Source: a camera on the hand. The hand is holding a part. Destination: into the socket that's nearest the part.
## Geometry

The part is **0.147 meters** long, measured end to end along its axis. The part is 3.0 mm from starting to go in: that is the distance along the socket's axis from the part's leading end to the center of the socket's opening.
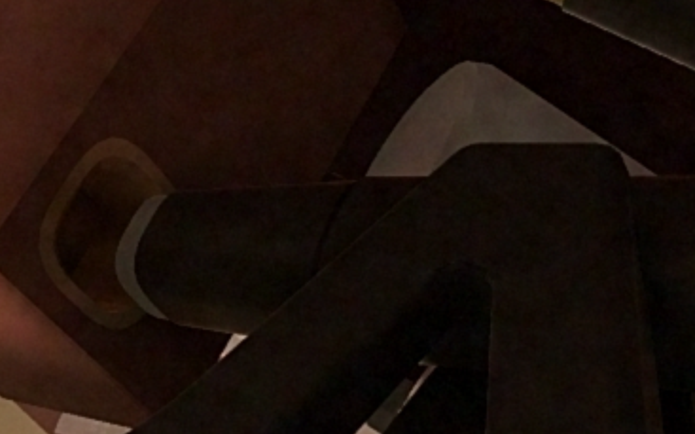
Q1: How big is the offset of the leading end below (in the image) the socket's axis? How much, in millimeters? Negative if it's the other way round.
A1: 2
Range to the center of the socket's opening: 12.9 cm
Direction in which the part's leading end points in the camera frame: [-0.87, -0.06, 0.50]
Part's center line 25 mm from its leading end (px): (362, 268)

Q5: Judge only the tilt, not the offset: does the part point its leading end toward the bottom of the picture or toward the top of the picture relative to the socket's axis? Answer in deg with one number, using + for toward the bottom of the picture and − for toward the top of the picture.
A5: 2.9

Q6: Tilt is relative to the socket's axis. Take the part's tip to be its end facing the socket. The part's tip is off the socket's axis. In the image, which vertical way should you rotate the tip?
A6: Up
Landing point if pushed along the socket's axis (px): (135, 254)
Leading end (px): (155, 257)

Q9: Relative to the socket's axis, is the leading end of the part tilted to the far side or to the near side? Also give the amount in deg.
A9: 3.0° to the near side

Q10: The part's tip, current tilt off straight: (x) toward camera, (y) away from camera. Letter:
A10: x

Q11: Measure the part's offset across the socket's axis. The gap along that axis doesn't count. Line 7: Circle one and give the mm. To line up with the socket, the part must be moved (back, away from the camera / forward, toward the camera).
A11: Forward, toward the camera, 3 mm
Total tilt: 4.1°
